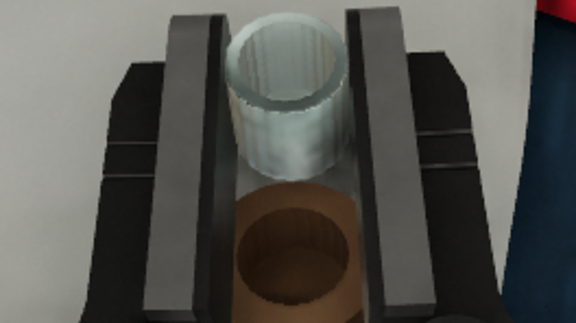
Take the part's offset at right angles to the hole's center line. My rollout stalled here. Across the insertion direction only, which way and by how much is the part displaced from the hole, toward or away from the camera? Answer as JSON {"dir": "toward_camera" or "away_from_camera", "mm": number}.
{"dir": "away_from_camera", "mm": 4.3}

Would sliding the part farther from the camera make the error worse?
Yes

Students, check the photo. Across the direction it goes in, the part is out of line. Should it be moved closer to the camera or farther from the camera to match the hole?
Closer

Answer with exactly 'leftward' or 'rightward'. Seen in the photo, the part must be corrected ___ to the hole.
leftward

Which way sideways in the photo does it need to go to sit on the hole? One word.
left

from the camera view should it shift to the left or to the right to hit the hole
to the left

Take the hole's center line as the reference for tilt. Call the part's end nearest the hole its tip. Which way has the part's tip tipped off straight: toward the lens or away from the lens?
Away from the lens, by 10°.

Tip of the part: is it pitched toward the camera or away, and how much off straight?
Away, 10°
